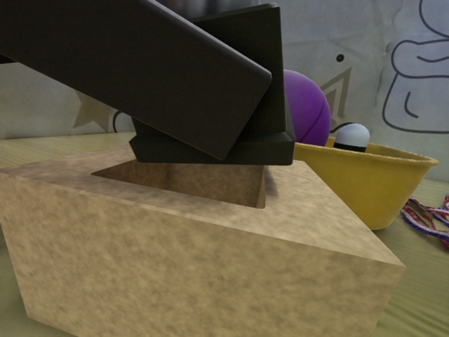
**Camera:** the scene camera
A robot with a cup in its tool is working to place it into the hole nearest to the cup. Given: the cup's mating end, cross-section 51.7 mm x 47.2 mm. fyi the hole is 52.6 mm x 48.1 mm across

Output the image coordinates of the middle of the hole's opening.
(198, 167)

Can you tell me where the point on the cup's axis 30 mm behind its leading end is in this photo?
(210, 44)

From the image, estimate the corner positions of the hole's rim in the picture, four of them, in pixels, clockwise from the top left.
(87, 174), (168, 148), (264, 164), (265, 210)

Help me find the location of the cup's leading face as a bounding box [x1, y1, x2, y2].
[135, 110, 293, 165]

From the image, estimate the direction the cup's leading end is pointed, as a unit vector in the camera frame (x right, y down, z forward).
[0.12, 0.81, 0.57]

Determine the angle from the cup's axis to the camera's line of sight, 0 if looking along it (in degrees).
66.7 degrees

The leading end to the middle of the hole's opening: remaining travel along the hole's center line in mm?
14.5 mm

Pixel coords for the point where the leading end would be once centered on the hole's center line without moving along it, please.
(201, 131)

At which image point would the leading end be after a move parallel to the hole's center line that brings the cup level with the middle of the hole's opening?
(218, 165)

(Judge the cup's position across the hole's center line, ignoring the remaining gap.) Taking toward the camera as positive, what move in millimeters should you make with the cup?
6.3 mm

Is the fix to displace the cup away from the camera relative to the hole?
No

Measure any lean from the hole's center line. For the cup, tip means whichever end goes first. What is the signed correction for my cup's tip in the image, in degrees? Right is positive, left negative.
-14.2°

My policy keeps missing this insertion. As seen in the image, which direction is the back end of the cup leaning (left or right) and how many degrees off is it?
Left, 14.2 degrees

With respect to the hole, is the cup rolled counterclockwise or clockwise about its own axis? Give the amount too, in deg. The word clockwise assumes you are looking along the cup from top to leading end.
Clockwise, 0.9 degrees

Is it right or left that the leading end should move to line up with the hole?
Left

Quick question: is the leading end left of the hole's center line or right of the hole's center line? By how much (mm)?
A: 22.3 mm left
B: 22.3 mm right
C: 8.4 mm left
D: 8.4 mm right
D

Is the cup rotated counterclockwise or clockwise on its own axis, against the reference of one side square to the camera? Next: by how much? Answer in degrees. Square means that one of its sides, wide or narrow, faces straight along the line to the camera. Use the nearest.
Clockwise, 16.3 degrees

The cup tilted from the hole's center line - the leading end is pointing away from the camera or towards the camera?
Away

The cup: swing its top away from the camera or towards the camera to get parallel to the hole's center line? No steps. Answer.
Away

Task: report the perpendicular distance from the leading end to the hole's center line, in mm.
10.5 mm
